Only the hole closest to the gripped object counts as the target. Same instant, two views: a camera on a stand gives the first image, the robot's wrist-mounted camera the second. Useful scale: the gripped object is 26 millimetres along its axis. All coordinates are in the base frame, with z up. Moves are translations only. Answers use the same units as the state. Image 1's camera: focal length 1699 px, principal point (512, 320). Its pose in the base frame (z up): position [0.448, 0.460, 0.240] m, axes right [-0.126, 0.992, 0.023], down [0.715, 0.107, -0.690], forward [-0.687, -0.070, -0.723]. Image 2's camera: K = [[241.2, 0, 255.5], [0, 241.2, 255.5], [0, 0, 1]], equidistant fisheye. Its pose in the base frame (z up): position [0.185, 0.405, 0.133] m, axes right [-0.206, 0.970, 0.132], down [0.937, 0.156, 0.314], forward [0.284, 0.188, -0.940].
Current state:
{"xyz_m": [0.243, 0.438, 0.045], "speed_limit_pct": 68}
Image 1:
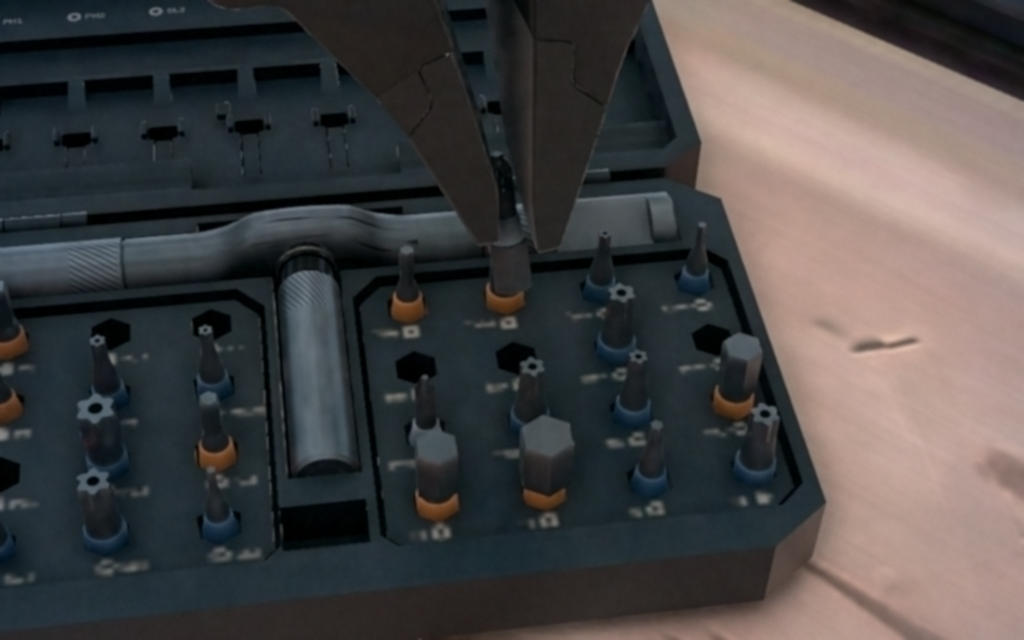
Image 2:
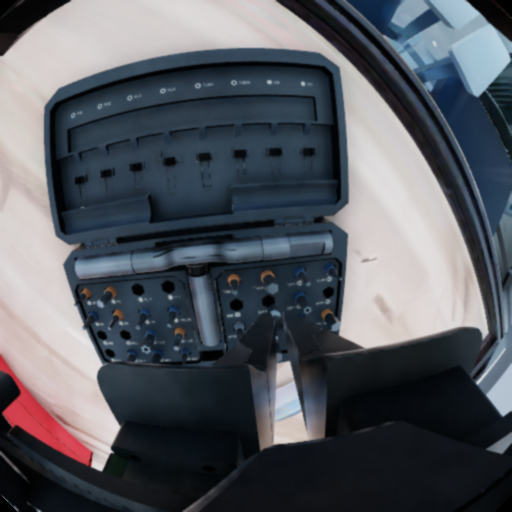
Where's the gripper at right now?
[0.243, 0.438, 0.045]
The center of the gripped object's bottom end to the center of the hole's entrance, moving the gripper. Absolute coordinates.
[0.246, 0.439, 0.030]
